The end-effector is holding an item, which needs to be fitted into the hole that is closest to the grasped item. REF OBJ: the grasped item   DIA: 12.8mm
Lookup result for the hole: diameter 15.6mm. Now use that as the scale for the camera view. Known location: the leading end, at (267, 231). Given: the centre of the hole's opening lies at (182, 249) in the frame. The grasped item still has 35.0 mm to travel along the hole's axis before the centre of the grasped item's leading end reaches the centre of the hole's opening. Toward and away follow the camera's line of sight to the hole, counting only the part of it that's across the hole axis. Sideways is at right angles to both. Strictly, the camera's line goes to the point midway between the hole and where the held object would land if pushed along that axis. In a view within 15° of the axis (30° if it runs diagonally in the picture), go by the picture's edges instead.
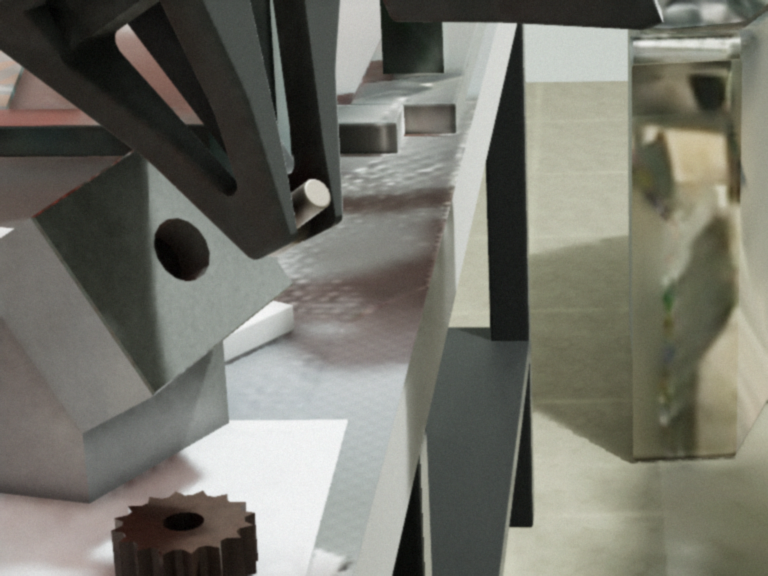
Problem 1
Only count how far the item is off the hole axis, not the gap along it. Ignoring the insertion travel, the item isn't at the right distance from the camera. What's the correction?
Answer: Move it farther from the camera.

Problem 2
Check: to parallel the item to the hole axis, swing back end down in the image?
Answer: Yes
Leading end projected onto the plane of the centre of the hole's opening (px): (178, 283)
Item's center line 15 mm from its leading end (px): (305, 202)
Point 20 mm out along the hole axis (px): (231, 219)
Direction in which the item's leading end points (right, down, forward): [-0.59, 0.40, 0.70]
